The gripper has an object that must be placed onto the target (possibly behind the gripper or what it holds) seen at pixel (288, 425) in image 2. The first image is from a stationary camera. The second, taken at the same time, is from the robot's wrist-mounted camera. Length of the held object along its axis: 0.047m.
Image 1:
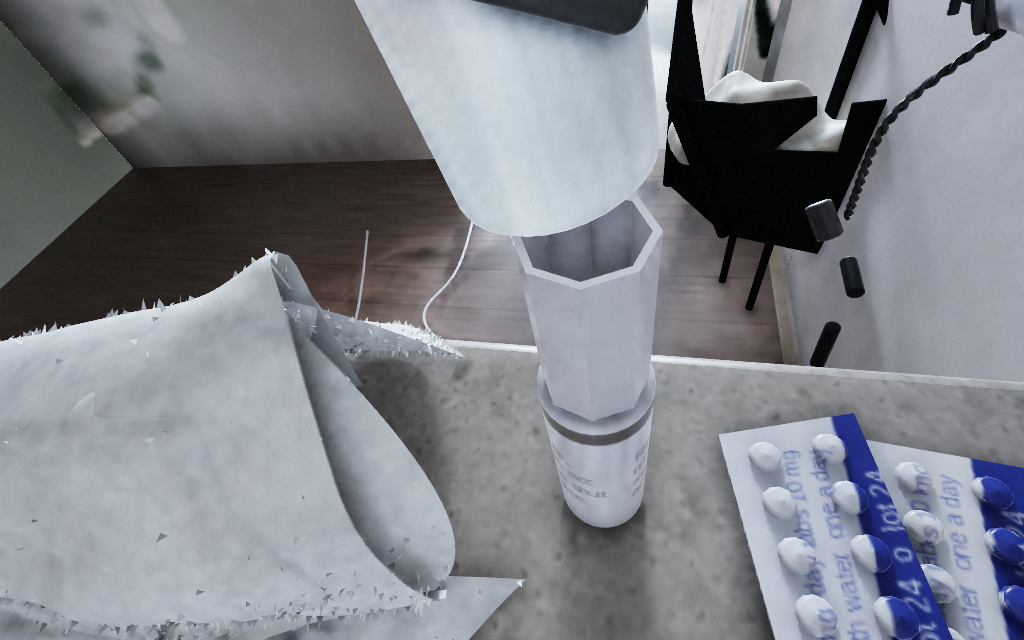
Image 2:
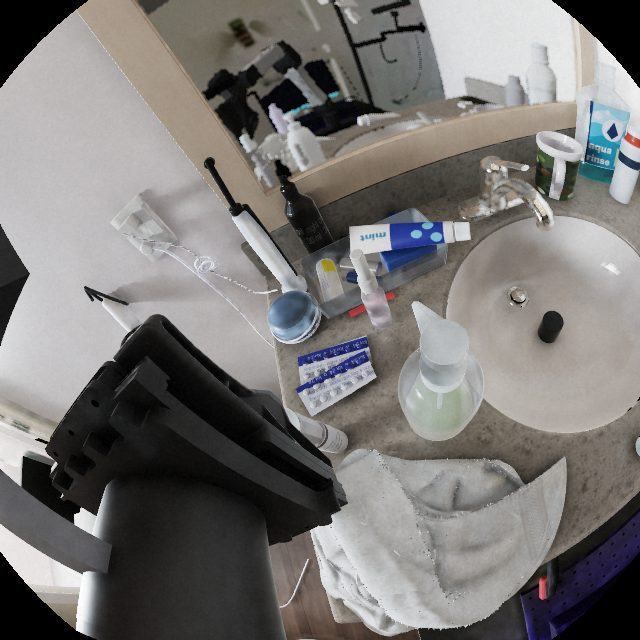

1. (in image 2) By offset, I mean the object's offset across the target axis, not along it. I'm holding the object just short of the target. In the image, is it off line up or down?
down
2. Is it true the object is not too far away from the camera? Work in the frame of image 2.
Yes
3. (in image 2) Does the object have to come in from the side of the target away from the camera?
No
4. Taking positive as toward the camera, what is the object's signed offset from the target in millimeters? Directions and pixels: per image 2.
+2.5 mm
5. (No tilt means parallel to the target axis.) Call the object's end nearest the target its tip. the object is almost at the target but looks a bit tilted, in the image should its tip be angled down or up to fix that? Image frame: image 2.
its tip should be angled down.
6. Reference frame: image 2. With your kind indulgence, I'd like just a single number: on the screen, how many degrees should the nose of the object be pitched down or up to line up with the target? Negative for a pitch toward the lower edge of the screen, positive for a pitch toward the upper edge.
-7°
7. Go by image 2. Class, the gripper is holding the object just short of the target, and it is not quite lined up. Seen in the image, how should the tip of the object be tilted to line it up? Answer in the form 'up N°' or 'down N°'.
down 7°
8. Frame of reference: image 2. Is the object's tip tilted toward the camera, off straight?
No.
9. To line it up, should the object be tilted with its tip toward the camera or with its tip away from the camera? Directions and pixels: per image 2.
Tilt it 5° with its tip toward the camera.
